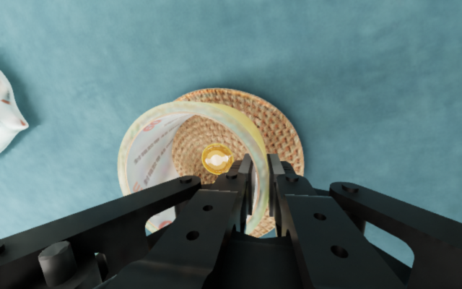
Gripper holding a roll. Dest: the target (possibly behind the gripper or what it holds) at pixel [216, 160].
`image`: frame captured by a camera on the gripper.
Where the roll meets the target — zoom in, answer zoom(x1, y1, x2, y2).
zoom(120, 60, 300, 240)
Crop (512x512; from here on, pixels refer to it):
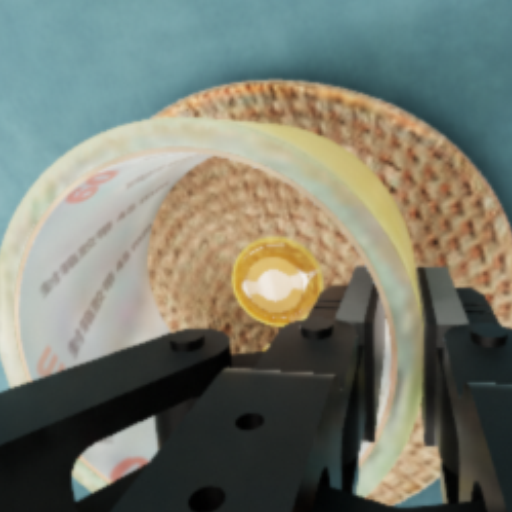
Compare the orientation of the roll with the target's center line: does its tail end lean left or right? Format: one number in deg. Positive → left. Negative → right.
0
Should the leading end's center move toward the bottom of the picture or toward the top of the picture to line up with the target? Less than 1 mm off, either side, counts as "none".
Down
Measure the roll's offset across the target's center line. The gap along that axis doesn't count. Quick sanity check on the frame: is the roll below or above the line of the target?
Above
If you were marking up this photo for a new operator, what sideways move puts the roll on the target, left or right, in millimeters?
Right, 1 mm
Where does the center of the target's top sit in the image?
(274, 285)
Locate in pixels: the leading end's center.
(265, 274)
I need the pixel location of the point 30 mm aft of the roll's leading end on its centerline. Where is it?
(232, 310)
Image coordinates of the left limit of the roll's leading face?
(130, 268)
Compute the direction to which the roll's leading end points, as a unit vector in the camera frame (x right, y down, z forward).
[0.17, -0.22, 0.96]
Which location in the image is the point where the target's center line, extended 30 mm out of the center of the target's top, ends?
(244, 322)
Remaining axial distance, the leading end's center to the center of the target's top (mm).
6 mm
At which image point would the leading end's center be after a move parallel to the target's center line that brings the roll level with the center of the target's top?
(270, 269)
